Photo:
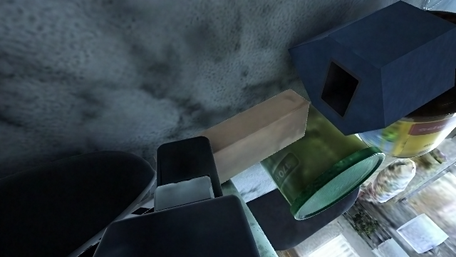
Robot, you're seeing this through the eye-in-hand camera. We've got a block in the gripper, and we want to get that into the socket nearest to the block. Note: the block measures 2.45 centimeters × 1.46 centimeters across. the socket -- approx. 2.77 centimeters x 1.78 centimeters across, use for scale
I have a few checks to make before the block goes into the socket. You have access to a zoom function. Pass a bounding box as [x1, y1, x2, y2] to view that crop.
[180, 40, 390, 250]
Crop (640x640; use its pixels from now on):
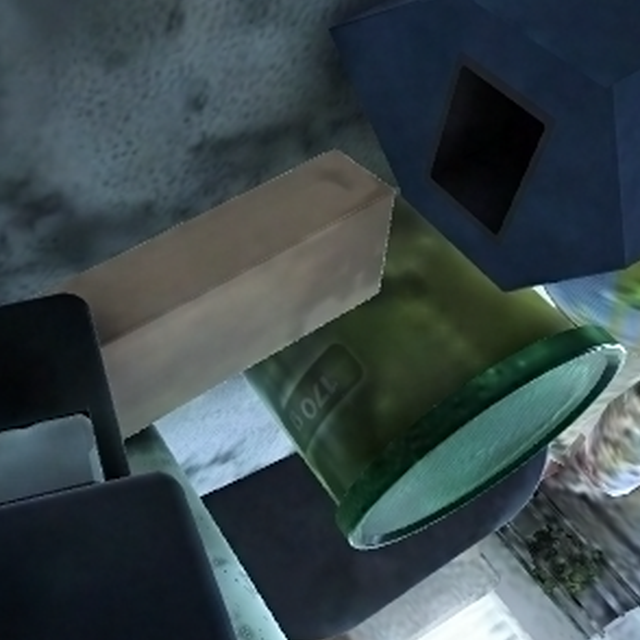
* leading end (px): [358, 222]
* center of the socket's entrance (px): [480, 154]
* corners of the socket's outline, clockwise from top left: [462, 63], [546, 125], [496, 236], [429, 176]
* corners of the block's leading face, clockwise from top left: [335, 146], [397, 189], [380, 293], [327, 249]
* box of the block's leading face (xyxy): [327, 146, 397, 293]
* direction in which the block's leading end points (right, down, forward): [0.86, -0.43, 0.28]
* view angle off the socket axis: 53.5°
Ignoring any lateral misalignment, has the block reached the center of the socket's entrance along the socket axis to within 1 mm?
no
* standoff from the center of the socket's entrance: 23 mm
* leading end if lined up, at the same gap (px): [371, 213]
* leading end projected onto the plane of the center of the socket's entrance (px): [463, 165]
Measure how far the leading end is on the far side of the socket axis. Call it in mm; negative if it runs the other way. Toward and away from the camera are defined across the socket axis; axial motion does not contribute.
+6
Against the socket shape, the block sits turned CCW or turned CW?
CCW
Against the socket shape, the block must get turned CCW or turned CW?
CW
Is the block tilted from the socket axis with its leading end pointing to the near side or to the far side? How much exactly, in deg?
far side, 5.5°
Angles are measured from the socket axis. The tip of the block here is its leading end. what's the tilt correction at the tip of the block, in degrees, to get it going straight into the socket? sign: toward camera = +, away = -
+5.5°
